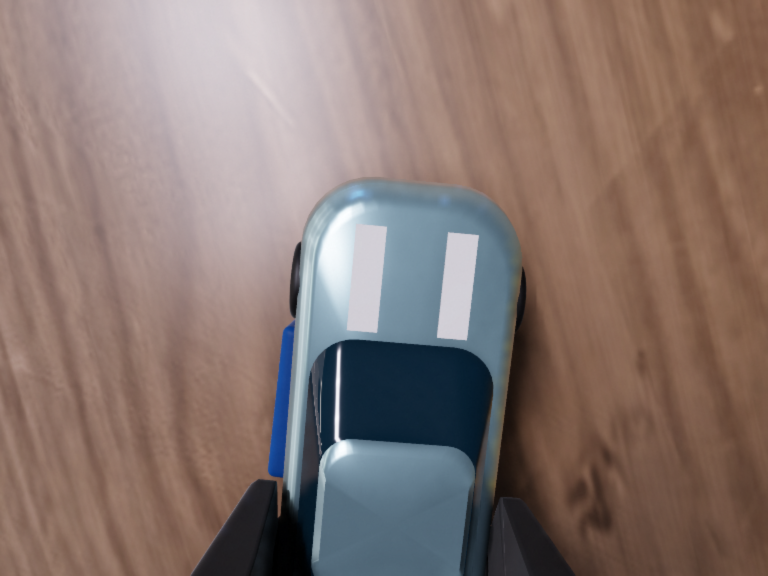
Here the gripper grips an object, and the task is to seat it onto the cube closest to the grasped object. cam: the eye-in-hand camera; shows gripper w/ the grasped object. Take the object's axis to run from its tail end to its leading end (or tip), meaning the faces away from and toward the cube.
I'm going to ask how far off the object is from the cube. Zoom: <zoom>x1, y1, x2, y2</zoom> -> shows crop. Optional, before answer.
<zoom>140, 106, 610, 576</zoom>
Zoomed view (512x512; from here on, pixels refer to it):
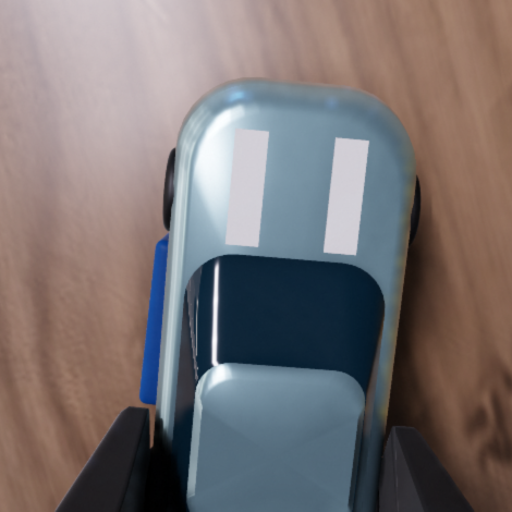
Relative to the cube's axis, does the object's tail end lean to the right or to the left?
Right
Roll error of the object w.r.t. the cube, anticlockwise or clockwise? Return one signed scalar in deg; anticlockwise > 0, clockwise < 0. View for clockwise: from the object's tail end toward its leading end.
1
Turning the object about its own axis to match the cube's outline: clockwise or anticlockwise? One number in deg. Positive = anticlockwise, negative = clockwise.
-1
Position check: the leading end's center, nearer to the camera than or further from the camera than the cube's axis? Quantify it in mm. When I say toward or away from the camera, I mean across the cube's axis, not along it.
Nearer, 1 mm
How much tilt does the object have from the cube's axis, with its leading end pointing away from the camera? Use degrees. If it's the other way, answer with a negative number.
-1
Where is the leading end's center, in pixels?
(273, 337)
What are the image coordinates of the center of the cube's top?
(230, 335)
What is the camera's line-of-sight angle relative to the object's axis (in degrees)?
19°
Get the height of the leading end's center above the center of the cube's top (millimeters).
2 mm
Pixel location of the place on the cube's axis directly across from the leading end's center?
(228, 340)
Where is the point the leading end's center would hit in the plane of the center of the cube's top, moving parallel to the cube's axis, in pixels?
(273, 332)
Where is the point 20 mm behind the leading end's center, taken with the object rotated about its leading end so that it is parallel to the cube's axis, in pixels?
(270, 390)
